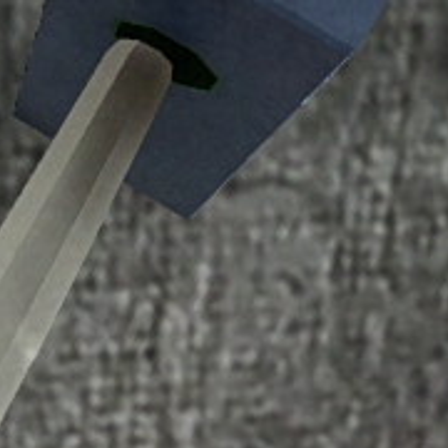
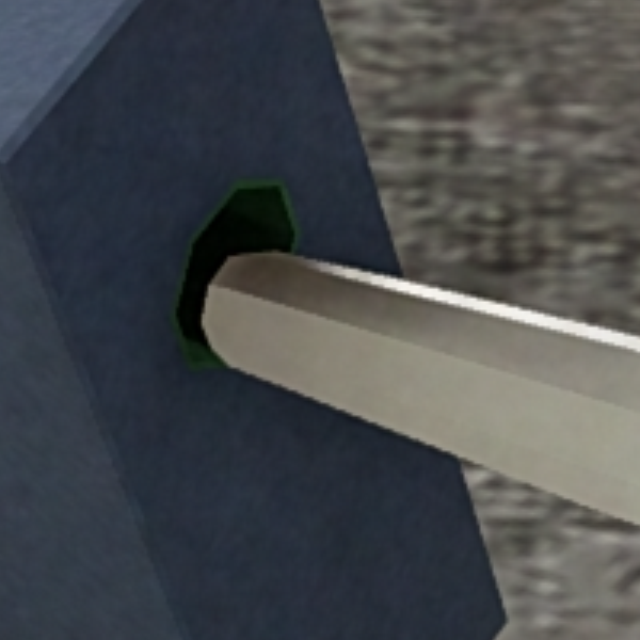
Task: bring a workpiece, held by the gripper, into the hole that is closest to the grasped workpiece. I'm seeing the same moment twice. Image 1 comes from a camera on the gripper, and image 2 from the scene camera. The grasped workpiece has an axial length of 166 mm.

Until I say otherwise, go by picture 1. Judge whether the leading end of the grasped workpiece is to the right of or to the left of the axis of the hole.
Left
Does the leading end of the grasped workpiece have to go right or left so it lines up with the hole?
Right
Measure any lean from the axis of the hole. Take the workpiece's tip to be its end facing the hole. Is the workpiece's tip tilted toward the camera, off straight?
No.
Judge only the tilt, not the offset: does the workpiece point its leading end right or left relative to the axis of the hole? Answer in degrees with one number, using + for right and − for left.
-3
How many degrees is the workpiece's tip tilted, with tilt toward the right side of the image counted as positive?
-3°
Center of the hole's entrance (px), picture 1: x=165, y=56
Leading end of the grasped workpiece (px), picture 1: x=144, y=55
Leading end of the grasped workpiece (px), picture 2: x=230, y=301
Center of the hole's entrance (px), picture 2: x=236, y=274
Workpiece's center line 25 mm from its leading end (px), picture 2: x=588, y=412
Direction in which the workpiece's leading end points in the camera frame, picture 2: [-0.77, -0.28, 0.57]
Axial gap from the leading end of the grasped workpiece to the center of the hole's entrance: 0.08 cm
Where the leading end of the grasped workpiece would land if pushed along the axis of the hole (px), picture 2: x=220, y=297
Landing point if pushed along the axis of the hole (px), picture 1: x=149, y=48
